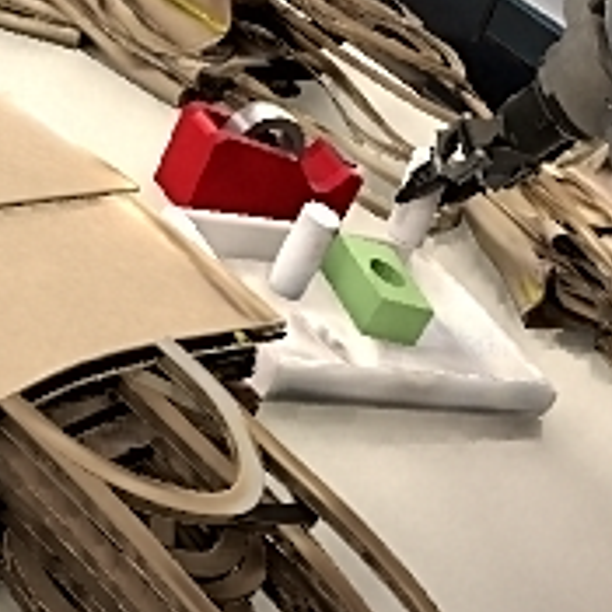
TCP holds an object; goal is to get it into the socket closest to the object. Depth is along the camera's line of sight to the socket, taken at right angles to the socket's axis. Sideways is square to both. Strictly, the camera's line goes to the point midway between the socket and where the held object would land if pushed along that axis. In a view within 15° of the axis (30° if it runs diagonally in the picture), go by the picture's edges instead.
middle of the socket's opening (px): (387, 273)
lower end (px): (403, 239)
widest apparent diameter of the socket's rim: 43 px
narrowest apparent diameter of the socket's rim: 16 px
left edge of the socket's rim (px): (369, 260)
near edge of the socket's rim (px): (383, 280)

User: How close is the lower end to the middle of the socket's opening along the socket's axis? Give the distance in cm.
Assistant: Hard to tell from this far: about 0.9 to 12.7 cm. A closer look would help.
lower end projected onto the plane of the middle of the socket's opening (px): (385, 271)

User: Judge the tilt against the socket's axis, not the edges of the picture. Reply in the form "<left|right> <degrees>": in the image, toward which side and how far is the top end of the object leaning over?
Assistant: left 8

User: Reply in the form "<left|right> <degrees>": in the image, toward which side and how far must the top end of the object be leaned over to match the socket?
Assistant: right 8

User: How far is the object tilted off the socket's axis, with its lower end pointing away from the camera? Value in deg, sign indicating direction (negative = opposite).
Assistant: -5

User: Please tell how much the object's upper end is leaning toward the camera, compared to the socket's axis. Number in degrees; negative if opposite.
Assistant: -5
